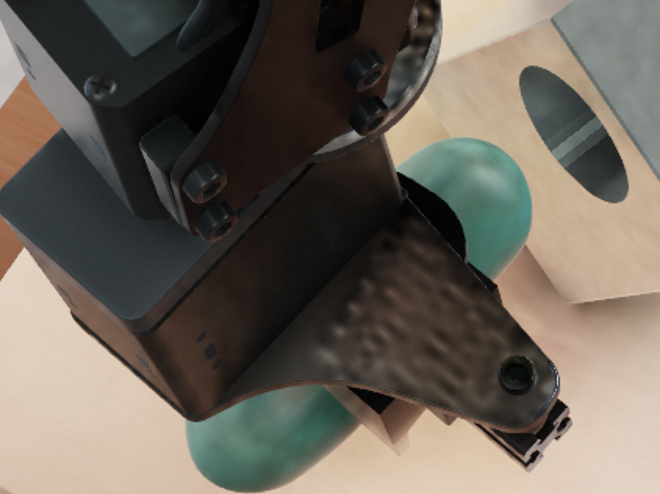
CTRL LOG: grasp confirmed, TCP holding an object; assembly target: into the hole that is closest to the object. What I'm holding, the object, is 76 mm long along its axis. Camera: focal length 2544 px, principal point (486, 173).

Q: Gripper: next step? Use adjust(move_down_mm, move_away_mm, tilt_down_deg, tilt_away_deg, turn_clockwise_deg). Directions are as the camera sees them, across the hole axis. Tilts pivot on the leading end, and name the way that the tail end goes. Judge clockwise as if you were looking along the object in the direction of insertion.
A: adjust(3.7, -0.8, -8, -10, 0)
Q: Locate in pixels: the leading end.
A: (509, 157)
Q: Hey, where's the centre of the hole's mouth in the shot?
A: (573, 135)
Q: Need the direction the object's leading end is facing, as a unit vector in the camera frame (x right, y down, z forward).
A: [0.68, -0.70, 0.20]
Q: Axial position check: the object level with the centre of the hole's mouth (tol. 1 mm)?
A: no
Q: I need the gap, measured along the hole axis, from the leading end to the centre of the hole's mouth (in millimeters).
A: 11.7 mm
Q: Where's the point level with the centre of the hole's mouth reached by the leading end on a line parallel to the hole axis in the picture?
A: (558, 119)
